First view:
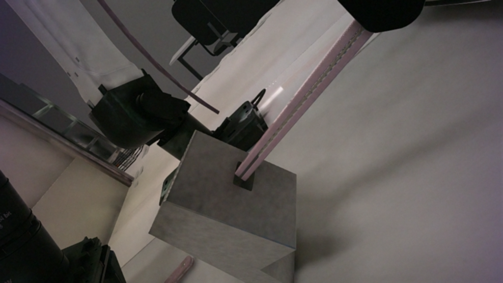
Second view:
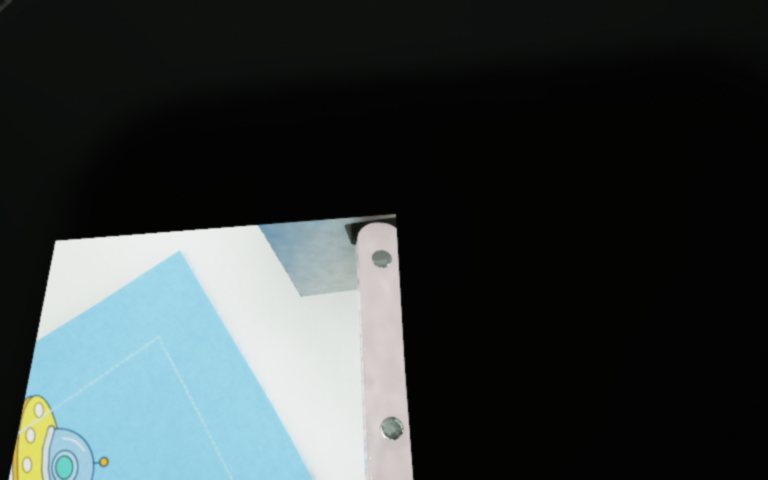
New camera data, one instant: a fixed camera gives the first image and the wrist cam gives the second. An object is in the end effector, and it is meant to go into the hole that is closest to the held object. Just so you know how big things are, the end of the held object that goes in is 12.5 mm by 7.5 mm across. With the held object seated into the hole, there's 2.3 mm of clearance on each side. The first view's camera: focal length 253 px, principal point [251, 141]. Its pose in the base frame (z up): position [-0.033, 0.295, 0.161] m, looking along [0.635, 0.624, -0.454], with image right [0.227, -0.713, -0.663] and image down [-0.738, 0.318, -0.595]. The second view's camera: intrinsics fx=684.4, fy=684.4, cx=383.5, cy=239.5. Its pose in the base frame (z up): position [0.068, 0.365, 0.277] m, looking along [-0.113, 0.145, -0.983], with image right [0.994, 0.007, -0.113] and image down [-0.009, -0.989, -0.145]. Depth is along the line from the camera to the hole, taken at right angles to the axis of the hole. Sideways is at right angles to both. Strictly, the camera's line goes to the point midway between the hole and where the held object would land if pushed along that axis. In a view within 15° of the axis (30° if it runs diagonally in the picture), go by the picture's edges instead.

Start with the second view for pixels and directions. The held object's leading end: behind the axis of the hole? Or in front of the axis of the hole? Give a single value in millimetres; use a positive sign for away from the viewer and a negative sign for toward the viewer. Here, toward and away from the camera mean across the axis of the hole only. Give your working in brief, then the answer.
The second view: leading end at [377, 228], hole at [377, 231]
The first view: leading end at [242, 173], hole at [244, 175]
Let g be the gap along the axis, d the offset away from the second view's camera, and s the offset to the right in the second view
s ≈ 0.2 mm
In the second view it looks -0.8 mm out along the axis: 0.86 g + 0.52 d = -0.8
In the first view it looks -2.0 mm across the axis (right is positive): 0.96 d - 0.28 s = -2.0
Solving: g = 0.3 mm, d = -2.0 mm
Final answer: -2.0
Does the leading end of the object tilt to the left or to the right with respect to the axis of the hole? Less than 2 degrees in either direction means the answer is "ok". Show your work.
Leading end at [377, 228]
50 mm back along its center line: [388, 402]
If it were straight, that would be at [390, 401]
The difference has a component of 2.6 px to the left
At about 4.07 px/mm, that's 2.6 / 4.07 = 0.6 mm
Its rear end leans asin(0.6 / 50) = 1° that way, so its leading end points to the right
Final answer: ok
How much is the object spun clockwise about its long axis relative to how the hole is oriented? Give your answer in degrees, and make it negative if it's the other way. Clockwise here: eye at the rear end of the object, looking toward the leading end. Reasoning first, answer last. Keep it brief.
Across its leading end, its midline runs from [362, 227] to [393, 228]
Matched to the hole, that would run from [362, 230] to [393, 226]
So it's rolled about 16° clockwise
Final answer: +16
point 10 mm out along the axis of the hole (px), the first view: [252, 166]
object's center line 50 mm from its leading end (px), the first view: [288, 116]
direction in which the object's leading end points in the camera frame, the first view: [-0.44, 0.59, 0.68]
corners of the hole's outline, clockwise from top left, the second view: [343, 224], [404, 215], [409, 237], [351, 245]
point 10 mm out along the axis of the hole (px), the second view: [379, 261]
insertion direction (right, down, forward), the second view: [-0.07, -0.86, 0.51]
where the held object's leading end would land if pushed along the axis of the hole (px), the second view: [377, 227]
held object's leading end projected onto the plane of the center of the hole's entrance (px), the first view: [241, 173]
